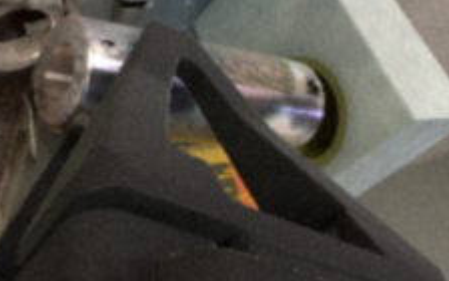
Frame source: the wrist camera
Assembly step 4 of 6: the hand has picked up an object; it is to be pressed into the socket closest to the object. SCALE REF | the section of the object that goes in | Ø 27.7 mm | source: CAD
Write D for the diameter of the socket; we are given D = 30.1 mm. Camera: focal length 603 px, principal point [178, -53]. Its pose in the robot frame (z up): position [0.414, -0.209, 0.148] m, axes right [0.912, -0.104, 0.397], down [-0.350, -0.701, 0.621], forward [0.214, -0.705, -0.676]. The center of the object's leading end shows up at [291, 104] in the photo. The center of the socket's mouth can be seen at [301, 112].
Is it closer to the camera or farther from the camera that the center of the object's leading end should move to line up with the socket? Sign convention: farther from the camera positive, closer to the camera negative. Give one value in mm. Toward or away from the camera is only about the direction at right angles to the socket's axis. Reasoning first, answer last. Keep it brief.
Leading end at [291, 104], socket at [301, 112]
Gap along the axis ≈ 9.9 mm
Pushed straight in, it lands at [312, 104]
Its miss has a component of 11.8 px closer to the camera
Scale that way ≈ 2.36 px/mm
Offset = 11.8 / 2.36 = 5.0 mm
Final answer: 5.0
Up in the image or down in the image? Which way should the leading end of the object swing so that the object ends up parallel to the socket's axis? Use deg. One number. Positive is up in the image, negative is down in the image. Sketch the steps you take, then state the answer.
Leading end at [291, 104]
50 mm back along its center line: [165, 88]
If it were straight, that would be at [163, 108]
The difference has a component of 19.2 px up in the image
At about 3.88 px/mm, that's 19.2 / 3.88 = 4.9 mm
Its rear end leans asin(4.9 / 50) = 6° that way, so its leading end points down in the image
Final answer: 6
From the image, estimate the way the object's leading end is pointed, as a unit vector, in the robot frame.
[0.75, -0.66, 0.07]
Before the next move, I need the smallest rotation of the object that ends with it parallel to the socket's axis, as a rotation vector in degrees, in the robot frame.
[2, 3, 4]
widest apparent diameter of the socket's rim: 94 px
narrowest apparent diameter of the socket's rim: 69 px
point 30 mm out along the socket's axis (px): [234, 115]
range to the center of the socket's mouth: 21.0 cm
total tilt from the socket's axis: 6°
